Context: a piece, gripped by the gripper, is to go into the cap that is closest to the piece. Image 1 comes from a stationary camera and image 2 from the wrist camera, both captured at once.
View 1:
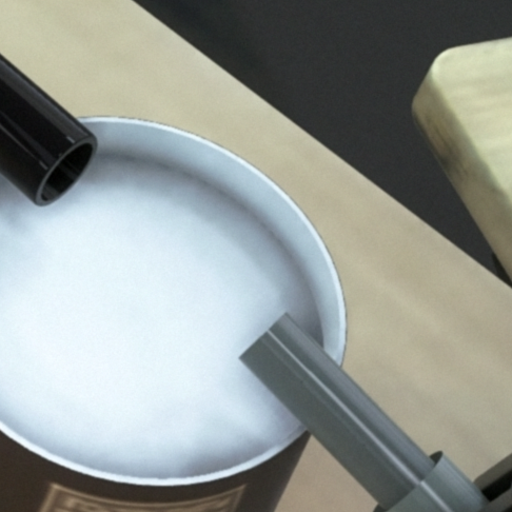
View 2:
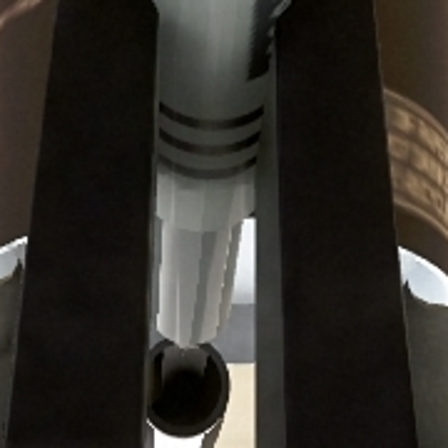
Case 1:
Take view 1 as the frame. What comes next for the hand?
Swing the piece's back end 5° toward the top of the picture and 7° nearer to the camera, pivoting on its leading end. Move the piece 0.0007 m toward the bottom of the picture. Then slide it straight in.
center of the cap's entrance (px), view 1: (67, 172)
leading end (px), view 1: (261, 335)
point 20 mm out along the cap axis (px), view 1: (172, 264)
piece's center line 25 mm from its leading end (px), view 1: (397, 473)
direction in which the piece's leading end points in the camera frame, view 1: [-0.69, -0.72, 0.12]
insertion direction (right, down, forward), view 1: [-0.72, -0.65, 0.25]
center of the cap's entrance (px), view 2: (183, 383)
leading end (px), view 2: (189, 304)
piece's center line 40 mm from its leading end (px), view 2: (209, 83)
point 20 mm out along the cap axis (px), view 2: (189, 341)
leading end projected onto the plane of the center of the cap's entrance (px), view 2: (178, 385)
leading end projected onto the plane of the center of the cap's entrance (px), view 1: (70, 168)

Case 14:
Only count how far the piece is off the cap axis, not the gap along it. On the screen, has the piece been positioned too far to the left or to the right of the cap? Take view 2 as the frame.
It has been positioned too far to the left.

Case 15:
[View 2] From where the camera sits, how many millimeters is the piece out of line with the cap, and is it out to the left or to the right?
0.7 mm, to the left
